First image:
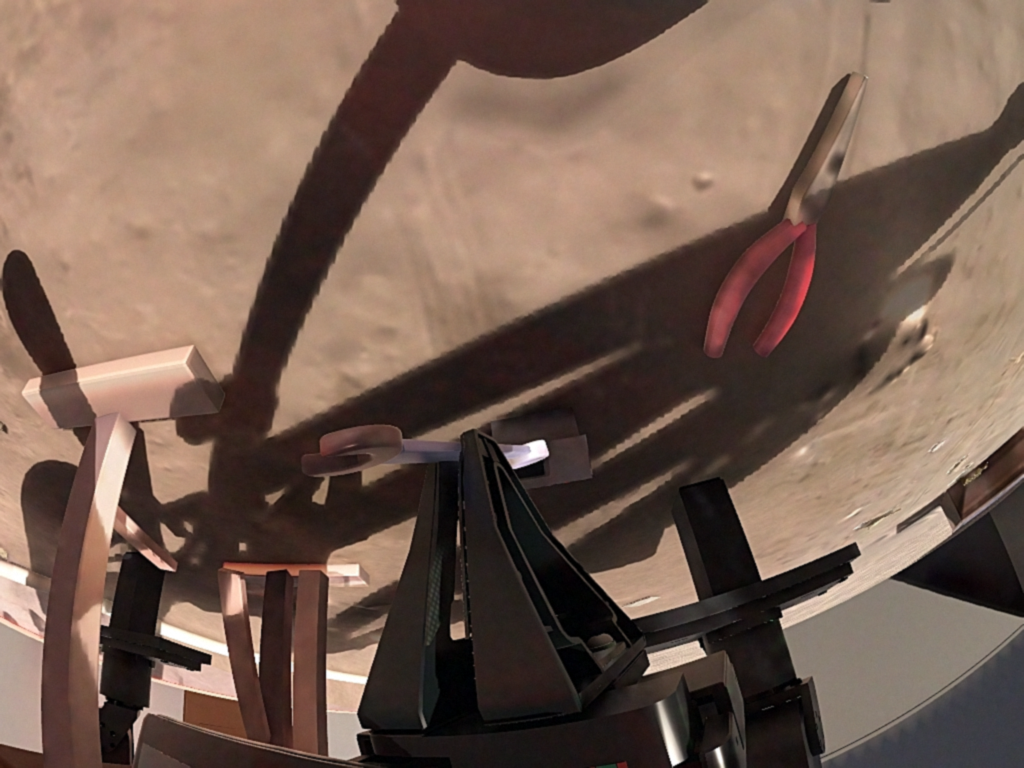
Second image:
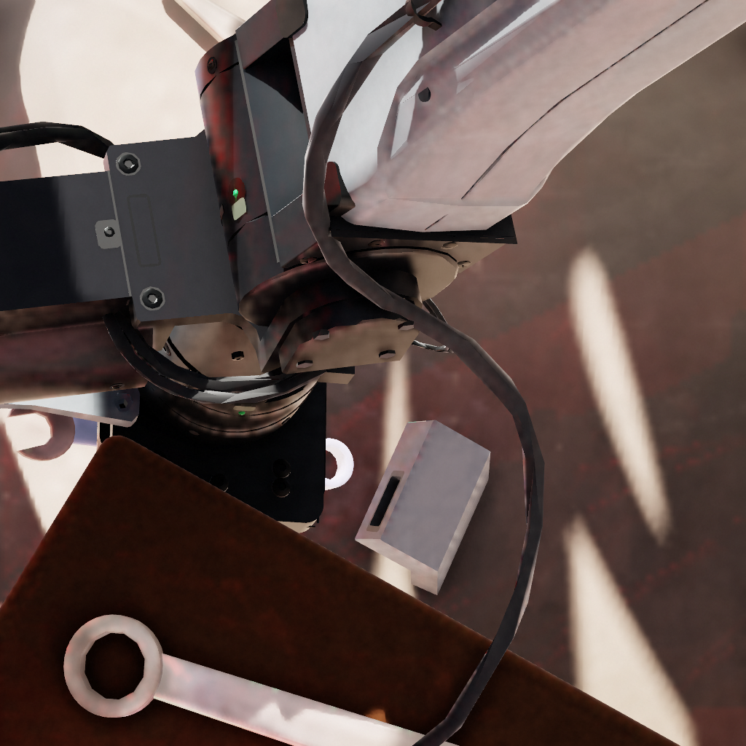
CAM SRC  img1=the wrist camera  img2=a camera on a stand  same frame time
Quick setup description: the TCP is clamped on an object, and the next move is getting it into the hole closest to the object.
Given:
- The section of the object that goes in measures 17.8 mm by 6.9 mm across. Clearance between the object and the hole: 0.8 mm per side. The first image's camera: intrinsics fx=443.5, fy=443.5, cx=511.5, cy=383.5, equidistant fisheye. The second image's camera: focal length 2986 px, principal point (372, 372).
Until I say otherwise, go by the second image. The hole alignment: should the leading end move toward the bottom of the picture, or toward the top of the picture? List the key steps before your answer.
Leading end at (350, 466), hole at (385, 501)
Gap along the axis ≈ 15.1 mm
Pushed straight in, it lands at (385, 486)
Its miss has a component of 12.5 px toward the top of the picture
Scale that way ≈ 2.9 px/mm
Offset = 12.5 / 2.9 = 4.3 mm
Final answer: down
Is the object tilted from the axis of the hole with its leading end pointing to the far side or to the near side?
far side
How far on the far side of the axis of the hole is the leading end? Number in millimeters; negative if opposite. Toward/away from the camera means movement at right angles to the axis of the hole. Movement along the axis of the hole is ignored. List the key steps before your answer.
Leading end at (350, 466), hole at (385, 501)
Gap along the axis ≈ 15.1 mm
Pushed straight in, it lands at (385, 486)
Its miss has a component of 6.9 px to the far side
Scale that way ≈ 1.1 px/mm
Offset = 6.9 / 1.1 = 6.3 mm
Final answer: 6.3
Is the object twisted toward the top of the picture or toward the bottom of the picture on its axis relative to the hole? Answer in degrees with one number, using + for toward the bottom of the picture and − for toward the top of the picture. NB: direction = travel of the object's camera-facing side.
-11
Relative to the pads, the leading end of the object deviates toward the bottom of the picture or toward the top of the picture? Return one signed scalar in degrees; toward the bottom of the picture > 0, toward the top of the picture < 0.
0
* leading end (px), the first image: (534, 454)
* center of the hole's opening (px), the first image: (524, 469)
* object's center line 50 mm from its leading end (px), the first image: (484, 455)
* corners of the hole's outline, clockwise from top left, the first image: (503, 463), (543, 456), (546, 474), (505, 481)
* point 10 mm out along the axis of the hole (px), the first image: (524, 468)
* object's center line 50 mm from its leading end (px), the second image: (216, 449)
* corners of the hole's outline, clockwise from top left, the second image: (391, 476), (402, 475), (379, 526), (368, 526)
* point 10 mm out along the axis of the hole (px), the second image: (361, 487)
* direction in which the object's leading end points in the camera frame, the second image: [0.90, 0.13, 0.43]
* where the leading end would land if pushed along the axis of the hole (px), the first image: (534, 456)
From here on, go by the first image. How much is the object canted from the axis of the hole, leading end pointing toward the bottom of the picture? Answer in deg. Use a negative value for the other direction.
-4
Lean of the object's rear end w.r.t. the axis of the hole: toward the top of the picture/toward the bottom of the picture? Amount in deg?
down, 4 degrees
